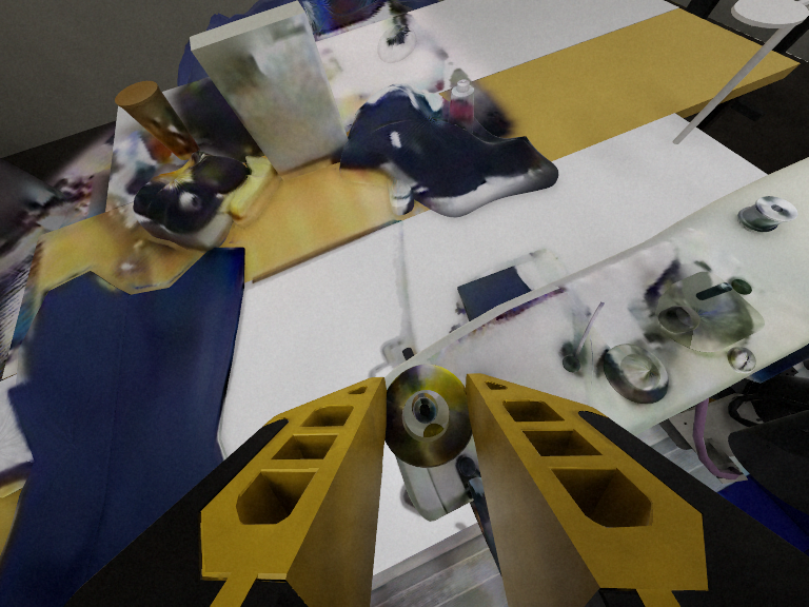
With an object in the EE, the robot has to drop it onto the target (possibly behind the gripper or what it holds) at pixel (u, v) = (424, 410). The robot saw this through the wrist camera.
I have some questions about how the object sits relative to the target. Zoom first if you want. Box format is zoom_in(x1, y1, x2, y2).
zoom_in(320, 320, 480, 480)
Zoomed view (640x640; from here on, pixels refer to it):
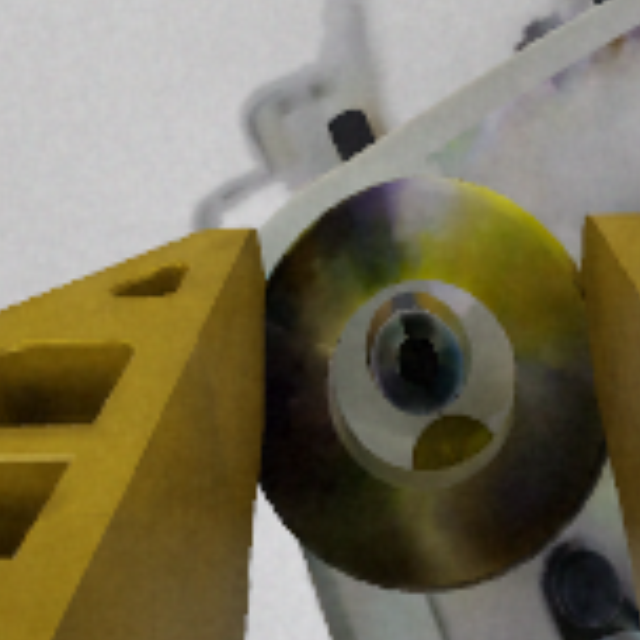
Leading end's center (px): (419, 367)
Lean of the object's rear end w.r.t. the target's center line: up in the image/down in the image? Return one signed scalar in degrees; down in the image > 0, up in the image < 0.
11.1
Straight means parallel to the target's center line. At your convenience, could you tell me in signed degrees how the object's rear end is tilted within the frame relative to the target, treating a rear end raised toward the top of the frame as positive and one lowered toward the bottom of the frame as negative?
-11.1°
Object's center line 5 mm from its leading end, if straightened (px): (419, 369)
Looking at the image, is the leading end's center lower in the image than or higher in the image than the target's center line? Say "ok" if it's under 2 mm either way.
ok
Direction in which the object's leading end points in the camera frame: [0.09, 0.19, 0.98]
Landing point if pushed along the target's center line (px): (420, 359)
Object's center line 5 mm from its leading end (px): (419, 380)
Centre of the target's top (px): (418, 361)
